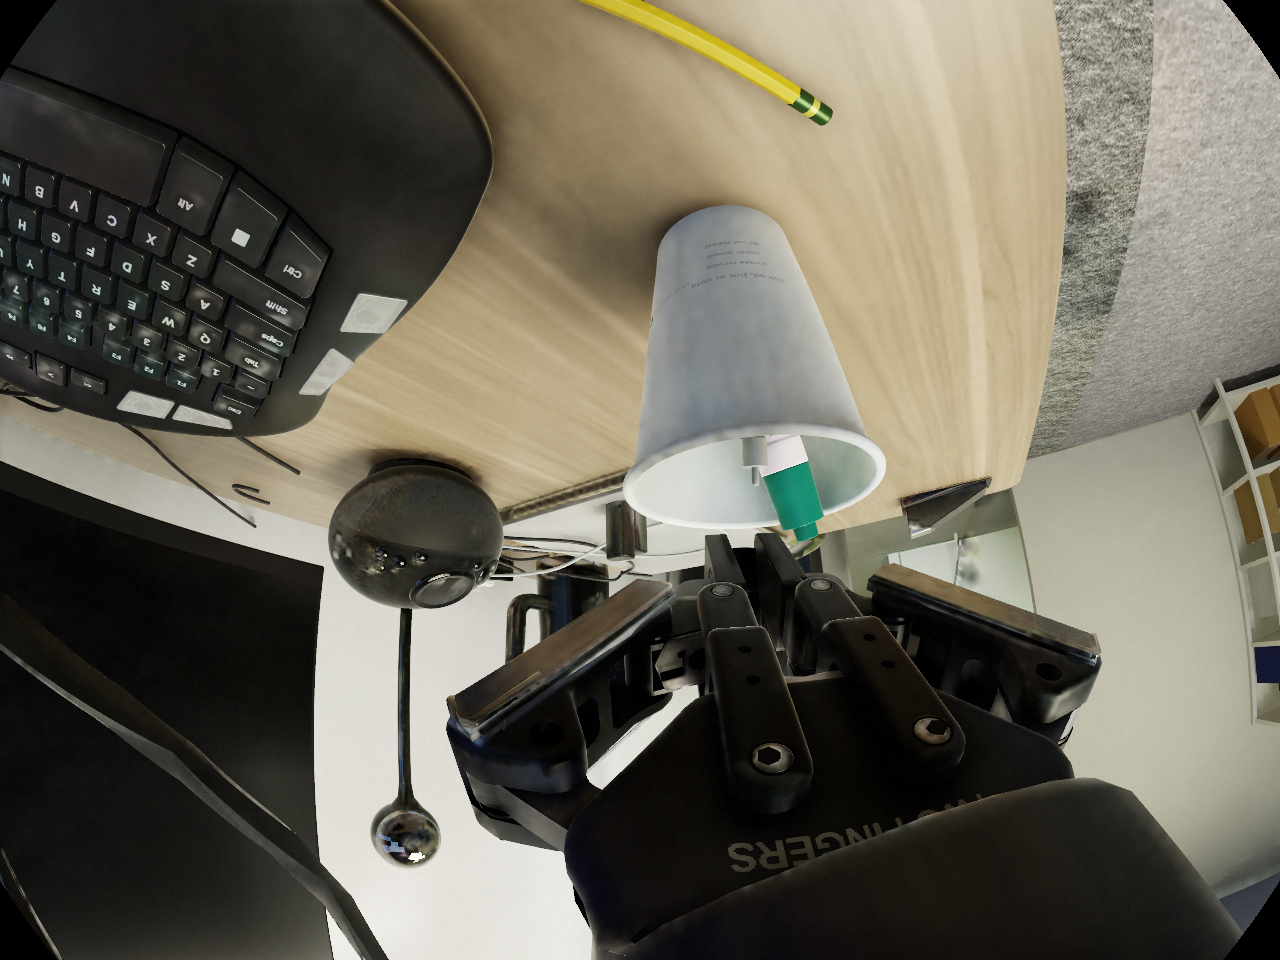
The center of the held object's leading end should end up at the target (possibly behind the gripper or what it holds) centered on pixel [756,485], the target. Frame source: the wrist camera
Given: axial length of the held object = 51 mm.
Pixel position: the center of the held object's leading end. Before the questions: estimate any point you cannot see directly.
[738, 551]
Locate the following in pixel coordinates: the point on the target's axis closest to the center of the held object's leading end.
[763, 550]
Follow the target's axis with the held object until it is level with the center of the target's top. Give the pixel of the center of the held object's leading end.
[732, 485]
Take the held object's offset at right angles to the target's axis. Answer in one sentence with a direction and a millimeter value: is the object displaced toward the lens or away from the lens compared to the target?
It is displaced 3 mm toward the lens.
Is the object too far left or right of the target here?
left
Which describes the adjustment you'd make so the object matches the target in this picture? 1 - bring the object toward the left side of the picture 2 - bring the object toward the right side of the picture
2
